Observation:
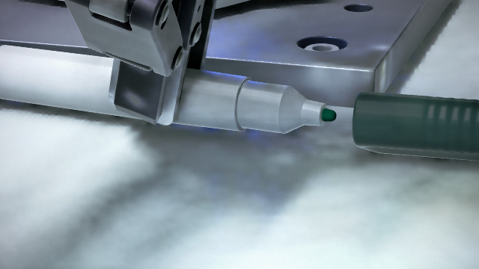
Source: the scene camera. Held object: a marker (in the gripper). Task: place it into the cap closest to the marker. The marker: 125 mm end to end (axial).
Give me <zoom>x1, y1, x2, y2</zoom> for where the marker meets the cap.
<zoom>230, 40, 380, 190</zoom>
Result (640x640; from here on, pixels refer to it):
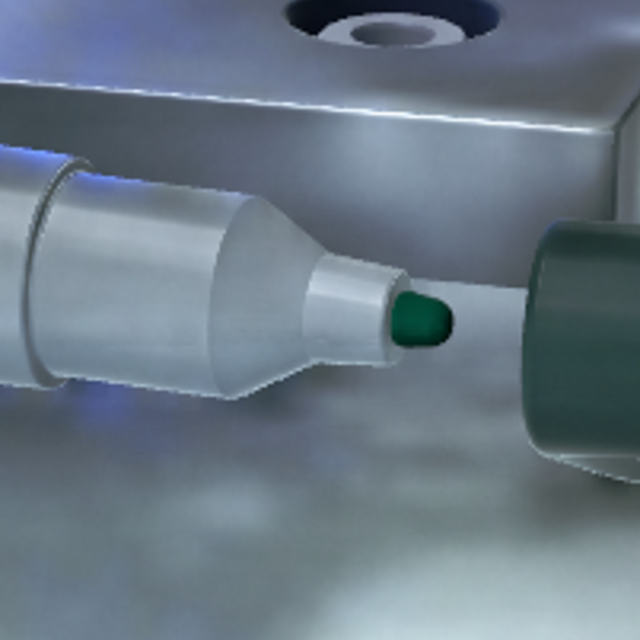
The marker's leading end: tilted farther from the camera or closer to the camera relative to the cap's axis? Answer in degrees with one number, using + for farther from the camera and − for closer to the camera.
-6
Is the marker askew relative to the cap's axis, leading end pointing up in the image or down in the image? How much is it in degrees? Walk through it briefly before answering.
Leading end at (451, 325)
30 mm back along its center line: (69, 273)
If it were straight, that would be at (53, 294)
The difference has a component of 22.6 px up in the image
At about 13.64 px/mm, that's 22.6 / 13.64 = 1.7 mm
Its tail end leans asin(1.7 / 30) = 3° that way, so its leading end points down in the image
Answer: Down, 3°
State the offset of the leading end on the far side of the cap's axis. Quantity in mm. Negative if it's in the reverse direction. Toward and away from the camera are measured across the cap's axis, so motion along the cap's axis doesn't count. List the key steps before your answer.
Leading end at (451, 325), cap at (545, 336)
Gap along the axis ≈ 7.0 mm
Pushed straight in, it lands at (546, 332)
Its miss has a component of 1.2 px farther from the camera
Scale that way ≈ 2.73 px/mm
Offset = 1.2 / 2.73 = 0.4 mm
Answer: +0.4
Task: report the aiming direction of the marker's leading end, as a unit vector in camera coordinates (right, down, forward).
[0.92, 0.13, -0.36]
